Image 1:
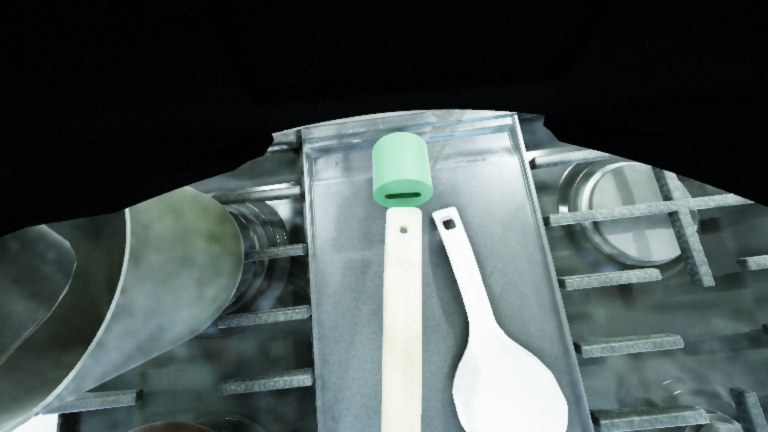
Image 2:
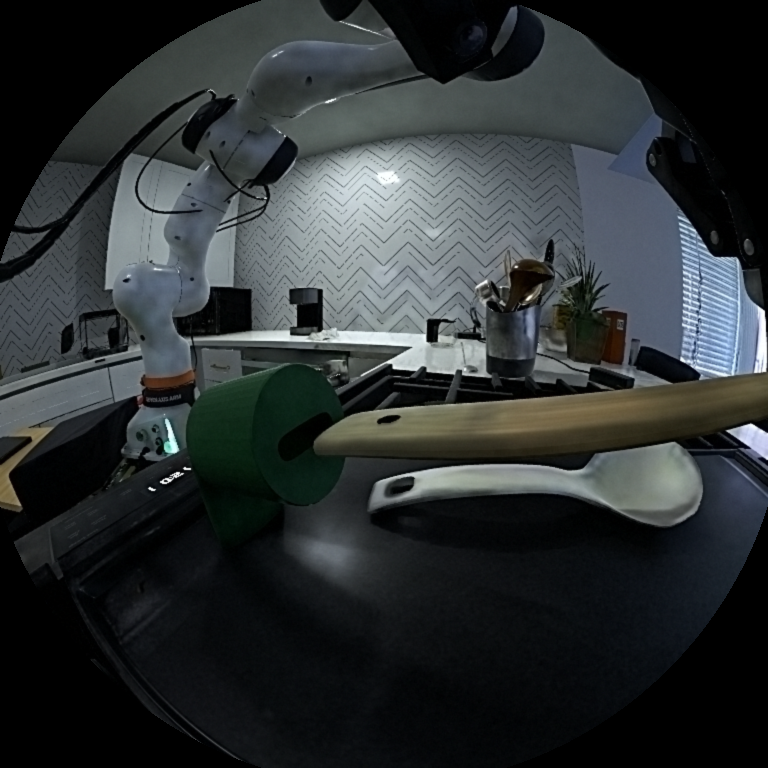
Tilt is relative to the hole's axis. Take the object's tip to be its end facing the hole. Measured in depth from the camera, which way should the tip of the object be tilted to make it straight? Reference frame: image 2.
Toward the camera
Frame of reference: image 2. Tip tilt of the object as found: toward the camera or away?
As found, the tip is tilted 3.6° away from the camera.
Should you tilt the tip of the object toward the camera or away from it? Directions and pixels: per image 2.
toward
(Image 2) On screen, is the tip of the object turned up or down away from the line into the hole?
up
